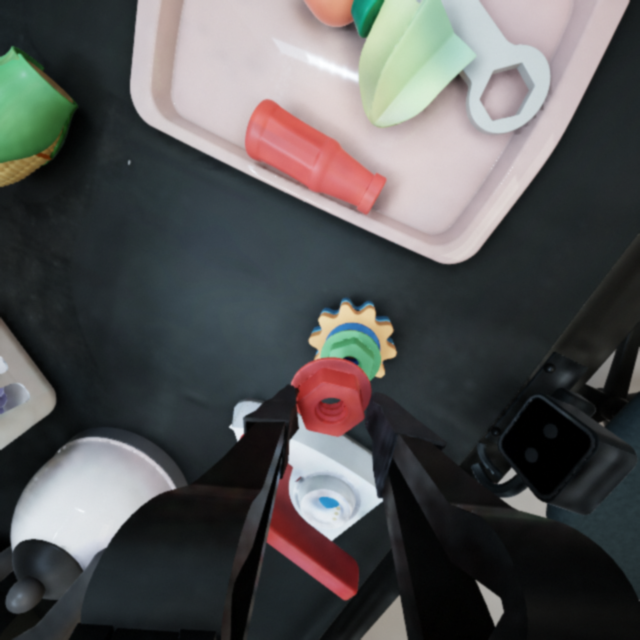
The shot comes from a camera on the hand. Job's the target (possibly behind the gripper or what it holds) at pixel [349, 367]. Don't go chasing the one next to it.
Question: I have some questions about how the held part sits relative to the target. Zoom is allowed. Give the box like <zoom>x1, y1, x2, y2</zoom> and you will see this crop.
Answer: <zoom>250, 300, 420, 470</zoom>
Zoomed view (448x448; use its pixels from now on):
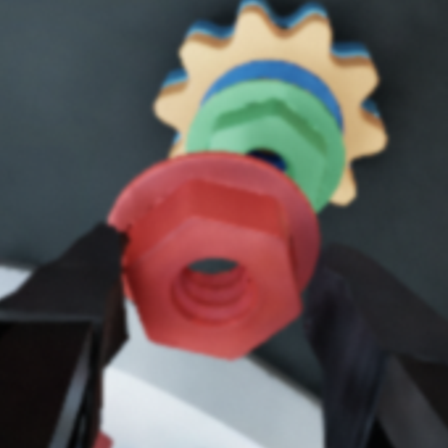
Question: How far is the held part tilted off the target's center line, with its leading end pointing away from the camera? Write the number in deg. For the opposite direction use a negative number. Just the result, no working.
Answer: -7
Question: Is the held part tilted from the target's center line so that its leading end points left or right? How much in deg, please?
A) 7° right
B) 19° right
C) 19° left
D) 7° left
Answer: D
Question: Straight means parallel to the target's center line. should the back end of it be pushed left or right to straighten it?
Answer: left
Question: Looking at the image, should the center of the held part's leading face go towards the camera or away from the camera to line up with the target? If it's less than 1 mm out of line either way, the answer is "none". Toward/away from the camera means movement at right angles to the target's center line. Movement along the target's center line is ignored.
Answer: Away
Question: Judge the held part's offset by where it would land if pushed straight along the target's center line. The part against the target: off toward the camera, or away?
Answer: toward the camera
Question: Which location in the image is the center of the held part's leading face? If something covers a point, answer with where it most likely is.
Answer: (212, 240)
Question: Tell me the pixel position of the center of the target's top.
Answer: (263, 178)
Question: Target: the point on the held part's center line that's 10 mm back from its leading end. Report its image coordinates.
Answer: (213, 281)
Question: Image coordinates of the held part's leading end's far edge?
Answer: (202, 322)
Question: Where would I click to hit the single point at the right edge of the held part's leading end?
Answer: (317, 247)
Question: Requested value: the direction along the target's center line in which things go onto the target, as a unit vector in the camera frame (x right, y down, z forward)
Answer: [0.12, -0.27, 0.95]
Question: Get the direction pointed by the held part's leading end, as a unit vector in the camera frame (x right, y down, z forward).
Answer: [0.01, -0.40, 0.92]
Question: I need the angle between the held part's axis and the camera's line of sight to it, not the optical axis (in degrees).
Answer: 37
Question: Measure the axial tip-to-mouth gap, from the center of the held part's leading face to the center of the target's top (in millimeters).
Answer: 32
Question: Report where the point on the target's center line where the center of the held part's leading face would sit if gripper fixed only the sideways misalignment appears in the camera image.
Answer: (257, 262)
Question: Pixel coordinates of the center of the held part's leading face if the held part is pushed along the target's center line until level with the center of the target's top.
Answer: (226, 160)
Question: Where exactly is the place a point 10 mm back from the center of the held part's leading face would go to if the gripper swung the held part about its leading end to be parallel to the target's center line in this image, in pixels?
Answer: (206, 274)
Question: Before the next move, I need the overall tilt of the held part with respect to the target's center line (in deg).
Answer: 10
